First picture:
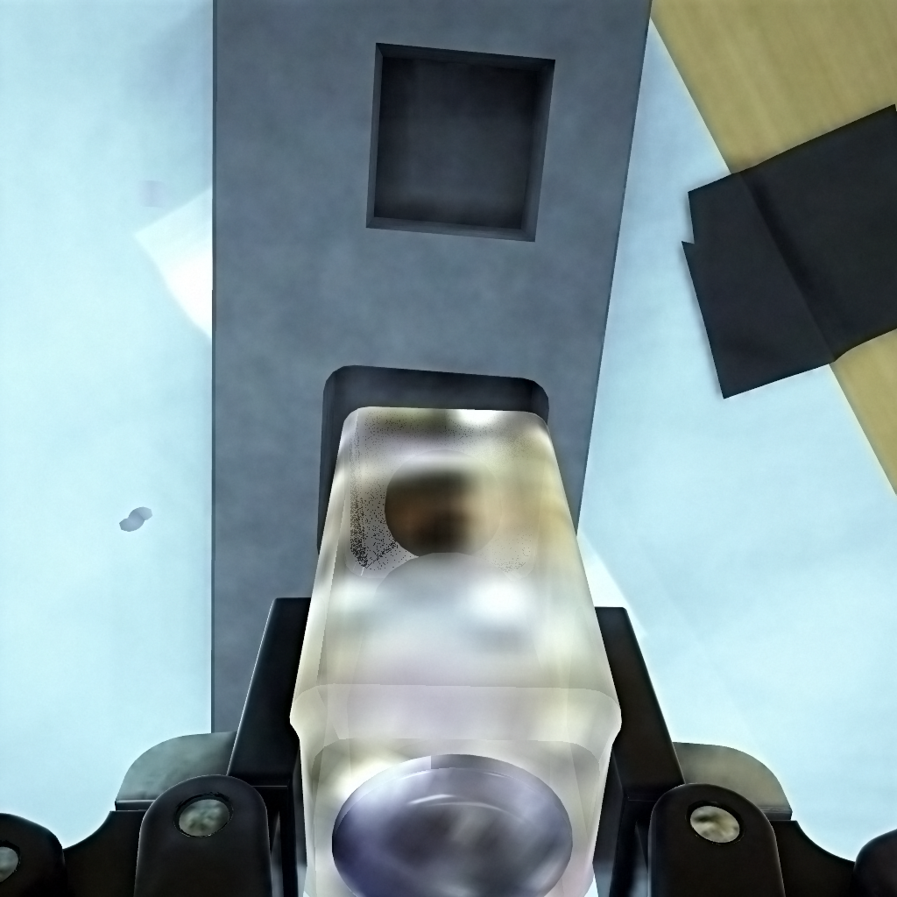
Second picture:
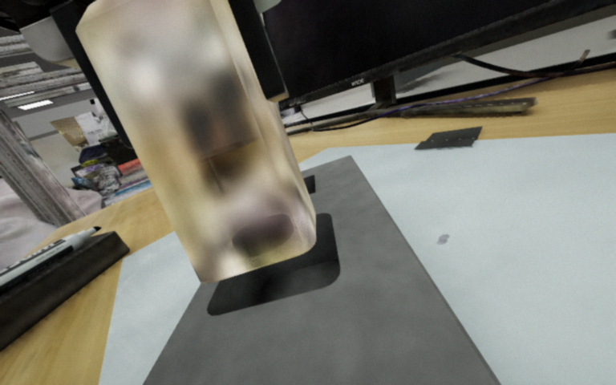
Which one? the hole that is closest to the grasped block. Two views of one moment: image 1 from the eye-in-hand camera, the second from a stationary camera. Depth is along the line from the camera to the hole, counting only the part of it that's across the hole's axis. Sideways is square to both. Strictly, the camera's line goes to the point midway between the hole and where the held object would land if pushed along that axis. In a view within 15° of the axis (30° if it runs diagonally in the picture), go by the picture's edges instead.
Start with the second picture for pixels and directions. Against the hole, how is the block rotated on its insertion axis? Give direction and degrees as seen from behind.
Anticlockwise 3°
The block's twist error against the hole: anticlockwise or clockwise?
The twist error is anticlockwise.
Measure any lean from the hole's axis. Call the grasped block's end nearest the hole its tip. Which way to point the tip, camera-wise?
Away from the camera.
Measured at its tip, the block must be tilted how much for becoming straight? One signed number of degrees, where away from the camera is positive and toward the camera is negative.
+9°
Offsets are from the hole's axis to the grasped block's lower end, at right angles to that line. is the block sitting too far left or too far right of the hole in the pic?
too far left
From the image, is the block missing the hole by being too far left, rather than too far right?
Yes
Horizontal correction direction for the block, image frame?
right
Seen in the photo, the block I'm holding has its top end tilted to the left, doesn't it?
No
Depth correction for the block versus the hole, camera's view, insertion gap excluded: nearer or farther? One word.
nearer
